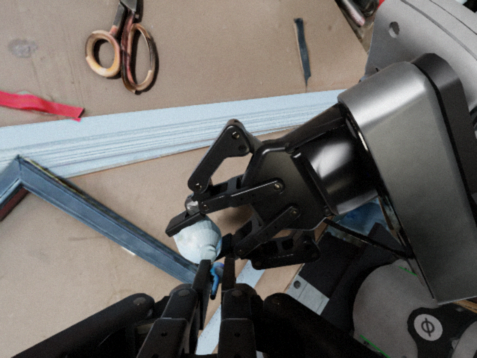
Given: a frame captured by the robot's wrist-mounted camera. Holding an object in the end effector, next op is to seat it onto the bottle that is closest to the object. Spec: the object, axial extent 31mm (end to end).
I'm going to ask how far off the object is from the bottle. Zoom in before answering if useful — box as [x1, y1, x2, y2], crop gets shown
[170, 230, 270, 330]
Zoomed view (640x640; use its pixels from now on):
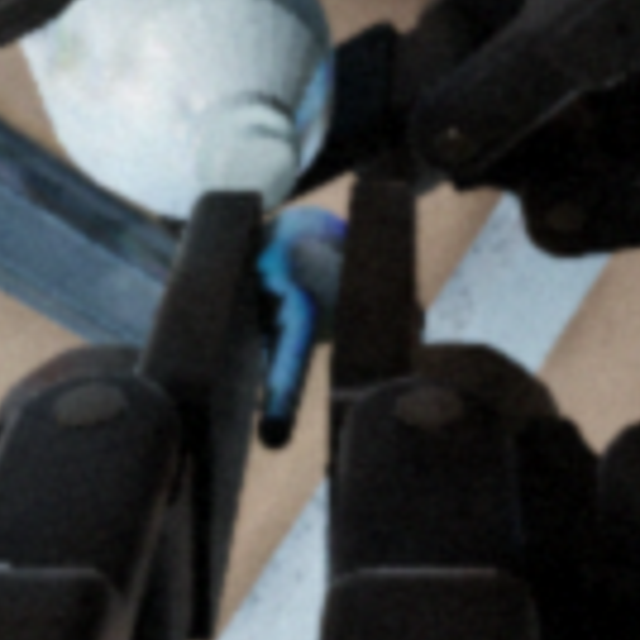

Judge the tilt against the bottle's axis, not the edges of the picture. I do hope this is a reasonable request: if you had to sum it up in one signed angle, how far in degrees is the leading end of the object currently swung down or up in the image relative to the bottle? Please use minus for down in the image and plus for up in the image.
-5°

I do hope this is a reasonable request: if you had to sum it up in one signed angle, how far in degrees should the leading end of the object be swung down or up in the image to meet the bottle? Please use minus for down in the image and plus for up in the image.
+5°

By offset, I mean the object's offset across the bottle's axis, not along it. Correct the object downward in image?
No

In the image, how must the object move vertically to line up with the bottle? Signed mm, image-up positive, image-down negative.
+2 mm

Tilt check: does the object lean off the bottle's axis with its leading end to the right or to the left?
Right

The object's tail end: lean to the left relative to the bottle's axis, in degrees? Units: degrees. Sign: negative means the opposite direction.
23
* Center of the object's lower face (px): (305, 269)
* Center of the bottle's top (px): (259, 175)
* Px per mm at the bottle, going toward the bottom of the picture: 8.4
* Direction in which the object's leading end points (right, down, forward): [0.01, -0.03, 1.00]
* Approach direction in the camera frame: [-0.39, -0.11, 0.91]
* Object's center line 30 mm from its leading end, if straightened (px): (415, 433)
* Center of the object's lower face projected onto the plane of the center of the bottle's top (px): (256, 196)
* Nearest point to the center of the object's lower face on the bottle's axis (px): (308, 246)
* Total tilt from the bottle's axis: 24 degrees
